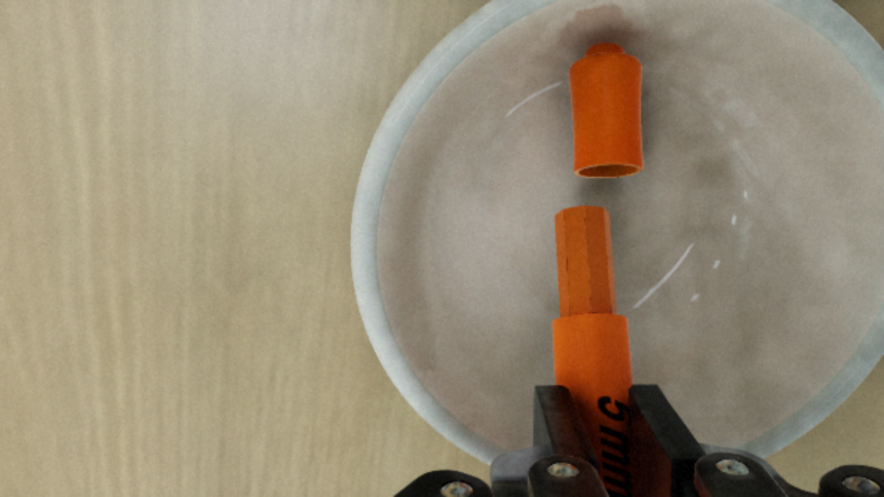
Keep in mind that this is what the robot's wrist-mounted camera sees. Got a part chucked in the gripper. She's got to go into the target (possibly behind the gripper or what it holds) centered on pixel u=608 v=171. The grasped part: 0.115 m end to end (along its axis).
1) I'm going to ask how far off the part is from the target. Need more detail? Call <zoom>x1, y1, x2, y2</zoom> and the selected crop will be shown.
<zoom>360, 120, 690, 450</zoom>
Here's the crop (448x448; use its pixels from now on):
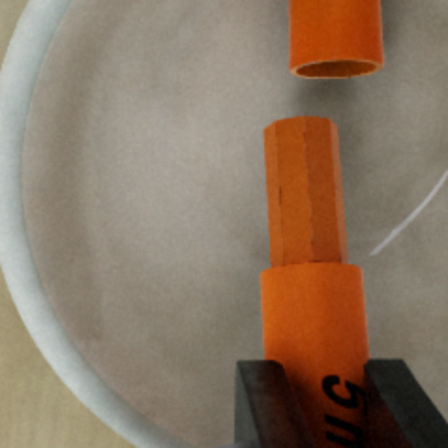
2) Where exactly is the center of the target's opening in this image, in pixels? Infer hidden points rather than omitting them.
(336, 69)
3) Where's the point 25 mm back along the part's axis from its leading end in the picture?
(309, 261)
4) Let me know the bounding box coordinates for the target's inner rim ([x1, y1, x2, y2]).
[296, 60, 377, 77]
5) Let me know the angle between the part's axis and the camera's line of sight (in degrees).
71
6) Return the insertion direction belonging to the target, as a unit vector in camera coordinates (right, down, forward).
[-0.01, -0.99, 0.11]
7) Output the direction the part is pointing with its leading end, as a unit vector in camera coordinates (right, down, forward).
[-0.01, -0.96, 0.29]
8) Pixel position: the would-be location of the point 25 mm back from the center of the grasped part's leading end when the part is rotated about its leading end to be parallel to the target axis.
(304, 263)
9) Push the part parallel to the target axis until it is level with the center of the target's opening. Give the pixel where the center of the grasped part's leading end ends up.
(298, 66)
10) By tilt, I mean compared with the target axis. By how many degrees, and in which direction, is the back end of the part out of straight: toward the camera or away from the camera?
10°, toward the camera
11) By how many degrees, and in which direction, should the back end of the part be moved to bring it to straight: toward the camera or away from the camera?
10°, away from the camera
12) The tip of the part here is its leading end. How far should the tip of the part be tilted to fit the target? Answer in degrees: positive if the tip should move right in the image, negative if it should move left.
+2°
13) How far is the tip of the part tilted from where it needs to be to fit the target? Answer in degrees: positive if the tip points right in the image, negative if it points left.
-2°
